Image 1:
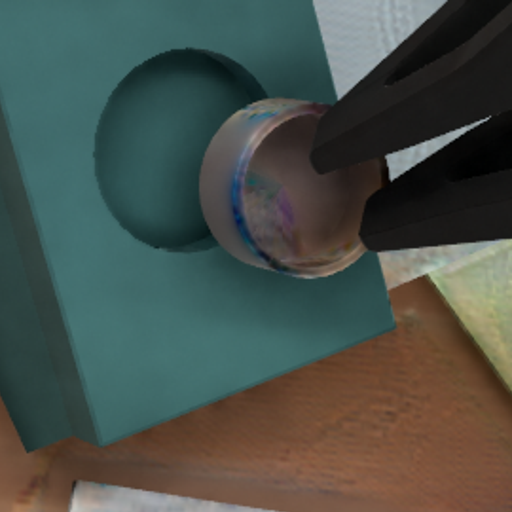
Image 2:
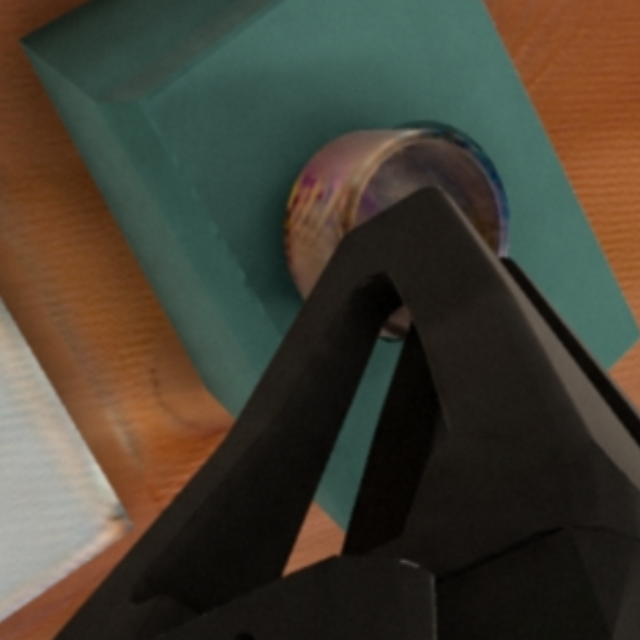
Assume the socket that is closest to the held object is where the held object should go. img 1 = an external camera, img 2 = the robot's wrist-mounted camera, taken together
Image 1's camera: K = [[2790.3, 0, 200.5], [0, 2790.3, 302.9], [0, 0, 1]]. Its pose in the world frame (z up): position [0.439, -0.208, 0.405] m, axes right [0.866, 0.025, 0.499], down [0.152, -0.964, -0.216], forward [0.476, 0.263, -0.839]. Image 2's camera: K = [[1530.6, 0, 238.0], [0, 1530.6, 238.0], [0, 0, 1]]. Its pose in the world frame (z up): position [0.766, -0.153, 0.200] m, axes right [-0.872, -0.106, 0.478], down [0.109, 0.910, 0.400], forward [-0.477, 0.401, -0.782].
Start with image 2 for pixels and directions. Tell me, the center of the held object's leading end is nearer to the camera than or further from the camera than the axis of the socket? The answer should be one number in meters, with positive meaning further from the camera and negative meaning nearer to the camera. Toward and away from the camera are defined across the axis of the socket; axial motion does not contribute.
-0.014
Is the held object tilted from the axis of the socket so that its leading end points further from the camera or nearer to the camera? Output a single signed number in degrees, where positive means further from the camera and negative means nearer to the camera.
0
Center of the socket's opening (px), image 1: (188, 151)
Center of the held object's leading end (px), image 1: (276, 183)
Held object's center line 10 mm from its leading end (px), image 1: (305, 189)
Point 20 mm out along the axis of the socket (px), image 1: (244, 161)
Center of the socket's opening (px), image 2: (423, 234)
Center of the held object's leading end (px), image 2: (368, 231)
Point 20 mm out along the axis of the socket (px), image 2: (520, 242)
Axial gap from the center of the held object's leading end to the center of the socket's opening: 0.006 m
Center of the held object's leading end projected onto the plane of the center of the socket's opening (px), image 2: (344, 229)
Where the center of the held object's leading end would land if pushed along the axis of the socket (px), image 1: (261, 180)
